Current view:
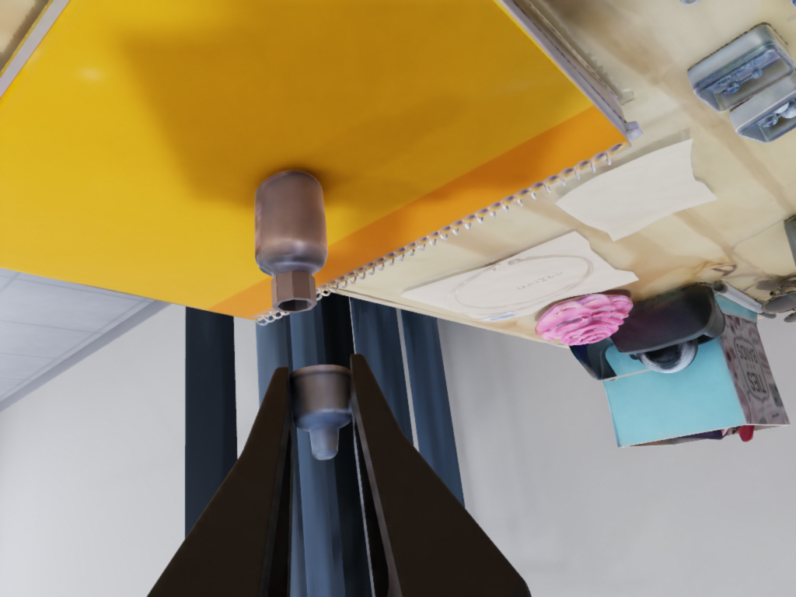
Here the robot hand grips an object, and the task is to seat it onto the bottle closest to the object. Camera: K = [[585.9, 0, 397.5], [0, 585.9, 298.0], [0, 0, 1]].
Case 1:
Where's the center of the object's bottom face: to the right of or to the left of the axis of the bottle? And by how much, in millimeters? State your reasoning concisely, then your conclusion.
Leading end at [319, 375], bottle at [294, 305]
Gap along the axis ≈ 23.0 mm
Pushed straight on, it lands at [313, 296]
Its miss has a component of 19.3 px to the right
Scale that way ≈ 3.53 px/mm
Offset = 19.3 / 3.53 = 5.5 mm
So: right, 5.5 mm

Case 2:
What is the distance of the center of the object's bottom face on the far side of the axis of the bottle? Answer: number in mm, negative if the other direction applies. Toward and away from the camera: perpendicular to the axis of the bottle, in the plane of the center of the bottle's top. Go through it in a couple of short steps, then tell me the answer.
Leading end at [319, 375], bottle at [294, 305]
Gap along the axis ≈ 23.0 mm
Pushed straight on, it lands at [313, 296]
Its miss has a component of 8.2 px nearer to the camera
Scale that way ≈ 1.23 px/mm
Offset = 8.2 / 1.23 = 6.7 mm
So: -6.7

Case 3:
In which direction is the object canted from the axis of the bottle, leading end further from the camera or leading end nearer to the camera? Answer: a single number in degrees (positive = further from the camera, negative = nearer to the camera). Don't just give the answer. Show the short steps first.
Leading end at [319, 375]
20 mm back along its center line: [324, 449]
If it were straight, that would be at [325, 451]
The difference has a component of 1.2 px nearer to the camera
At about 0.46 px/mm, that's 1.2 / 0.46 = 2.6 mm
Its back end leans asin(2.6 / 20) = 7° that way, so its leading end points further from the camera
So: 7
